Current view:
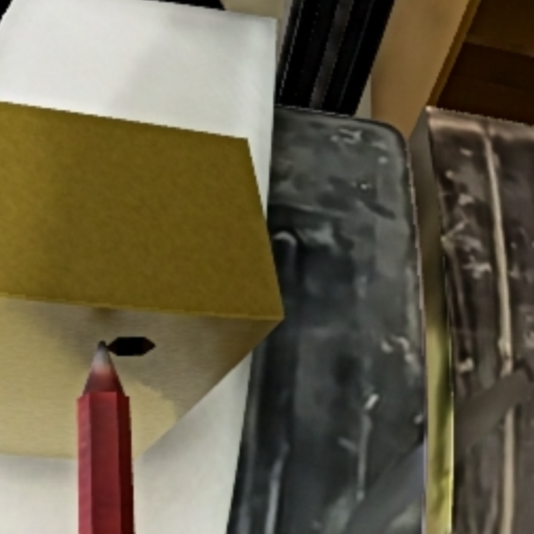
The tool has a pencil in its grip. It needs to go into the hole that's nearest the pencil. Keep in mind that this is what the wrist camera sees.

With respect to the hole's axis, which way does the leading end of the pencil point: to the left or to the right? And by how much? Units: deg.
0°

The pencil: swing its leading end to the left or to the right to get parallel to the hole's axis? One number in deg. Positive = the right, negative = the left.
0

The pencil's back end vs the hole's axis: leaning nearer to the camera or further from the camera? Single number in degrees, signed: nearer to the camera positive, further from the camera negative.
-6

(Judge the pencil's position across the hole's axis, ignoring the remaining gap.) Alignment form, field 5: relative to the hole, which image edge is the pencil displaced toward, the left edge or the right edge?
Left edge

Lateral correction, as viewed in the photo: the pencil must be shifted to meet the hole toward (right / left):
Right

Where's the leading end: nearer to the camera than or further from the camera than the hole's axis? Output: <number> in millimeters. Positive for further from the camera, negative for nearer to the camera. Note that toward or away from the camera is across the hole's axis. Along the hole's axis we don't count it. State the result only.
-6.3

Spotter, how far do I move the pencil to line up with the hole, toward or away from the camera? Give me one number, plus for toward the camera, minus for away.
-6.3 mm

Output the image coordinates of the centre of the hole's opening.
(130, 346)

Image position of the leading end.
(101, 340)

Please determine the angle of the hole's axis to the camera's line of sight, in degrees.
65°

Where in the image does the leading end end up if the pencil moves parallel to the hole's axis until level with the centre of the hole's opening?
(101, 332)

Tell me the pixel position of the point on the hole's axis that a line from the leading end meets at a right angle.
(131, 354)
